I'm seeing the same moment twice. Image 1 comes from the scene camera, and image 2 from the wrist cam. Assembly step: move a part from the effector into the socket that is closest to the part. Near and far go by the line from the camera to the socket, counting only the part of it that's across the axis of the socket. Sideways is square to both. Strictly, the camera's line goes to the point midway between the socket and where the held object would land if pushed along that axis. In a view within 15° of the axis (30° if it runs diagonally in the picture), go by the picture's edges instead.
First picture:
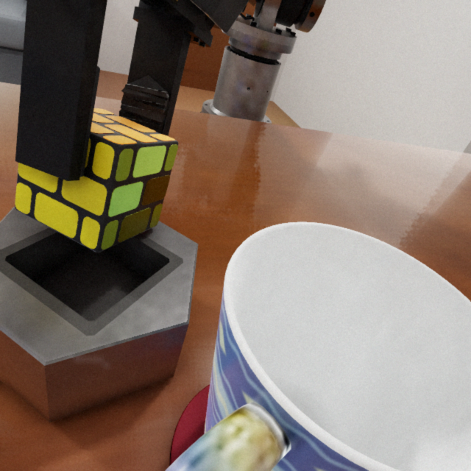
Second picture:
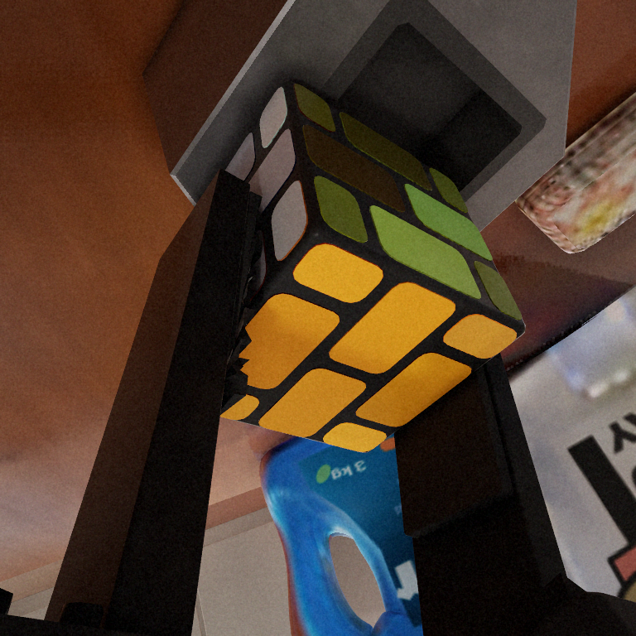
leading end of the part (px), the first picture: (92, 218)
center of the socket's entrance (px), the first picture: (93, 259)
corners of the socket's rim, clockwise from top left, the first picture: (2, 258), (95, 213), (171, 260), (90, 323)
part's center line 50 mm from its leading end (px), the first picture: (108, 129)
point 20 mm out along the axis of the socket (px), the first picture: (95, 228)
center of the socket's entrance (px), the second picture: (394, 165)
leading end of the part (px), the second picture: (315, 211)
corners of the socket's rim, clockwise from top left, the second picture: (403, 17), (525, 128), (388, 261), (254, 204)
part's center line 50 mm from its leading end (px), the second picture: (346, 359)
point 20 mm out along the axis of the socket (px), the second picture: (425, 213)
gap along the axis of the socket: 7.0 mm
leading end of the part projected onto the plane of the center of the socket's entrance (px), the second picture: (307, 194)
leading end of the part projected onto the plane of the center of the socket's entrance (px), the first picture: (91, 228)

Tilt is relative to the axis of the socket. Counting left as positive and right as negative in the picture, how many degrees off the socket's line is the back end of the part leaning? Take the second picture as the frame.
7.4°

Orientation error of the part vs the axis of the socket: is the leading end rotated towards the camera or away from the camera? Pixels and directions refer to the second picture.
away

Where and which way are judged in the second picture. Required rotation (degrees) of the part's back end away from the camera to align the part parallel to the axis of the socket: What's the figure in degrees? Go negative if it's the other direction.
10.4

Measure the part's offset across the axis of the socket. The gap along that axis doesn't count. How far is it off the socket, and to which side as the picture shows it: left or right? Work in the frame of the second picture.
24.2 mm to the left

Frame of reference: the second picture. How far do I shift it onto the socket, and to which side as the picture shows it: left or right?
24.2 mm to the right

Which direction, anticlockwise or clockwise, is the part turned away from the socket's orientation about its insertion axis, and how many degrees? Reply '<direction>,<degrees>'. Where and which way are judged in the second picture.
anticlockwise,4.7
